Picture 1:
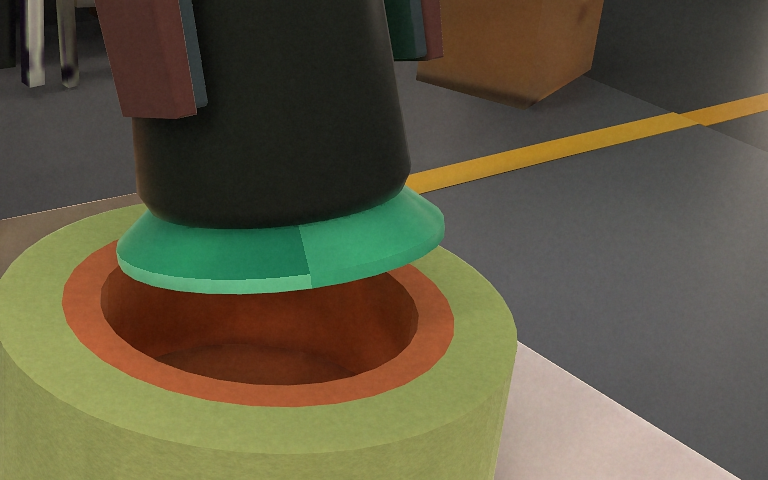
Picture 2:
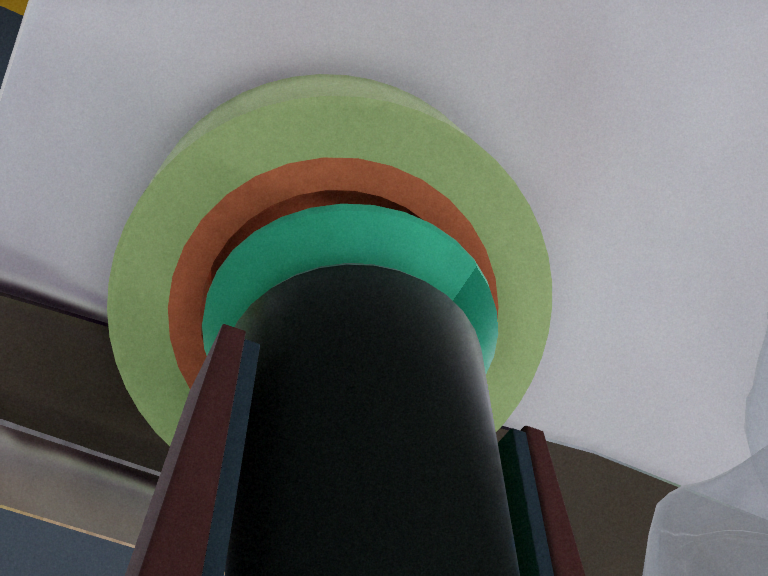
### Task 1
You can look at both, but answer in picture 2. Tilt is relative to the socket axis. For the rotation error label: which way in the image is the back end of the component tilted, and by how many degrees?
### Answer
Left, 6°
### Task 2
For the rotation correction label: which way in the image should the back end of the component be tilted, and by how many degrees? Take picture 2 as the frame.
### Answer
Right, 6°
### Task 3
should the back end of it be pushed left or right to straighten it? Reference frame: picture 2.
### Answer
right
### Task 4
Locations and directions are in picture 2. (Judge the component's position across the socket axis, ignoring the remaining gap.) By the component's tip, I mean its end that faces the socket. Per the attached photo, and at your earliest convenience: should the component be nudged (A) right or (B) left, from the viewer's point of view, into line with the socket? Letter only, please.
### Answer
B
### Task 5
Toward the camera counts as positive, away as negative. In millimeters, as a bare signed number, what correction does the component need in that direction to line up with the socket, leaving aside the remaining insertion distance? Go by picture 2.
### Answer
-4.5
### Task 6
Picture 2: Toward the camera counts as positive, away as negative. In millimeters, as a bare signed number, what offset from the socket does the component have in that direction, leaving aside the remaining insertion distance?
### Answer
4.5
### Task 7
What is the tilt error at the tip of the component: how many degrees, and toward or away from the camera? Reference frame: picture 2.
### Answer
13° toward the camera
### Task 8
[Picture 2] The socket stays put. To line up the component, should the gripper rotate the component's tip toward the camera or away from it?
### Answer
Rotate the tip 13° away from the camera.
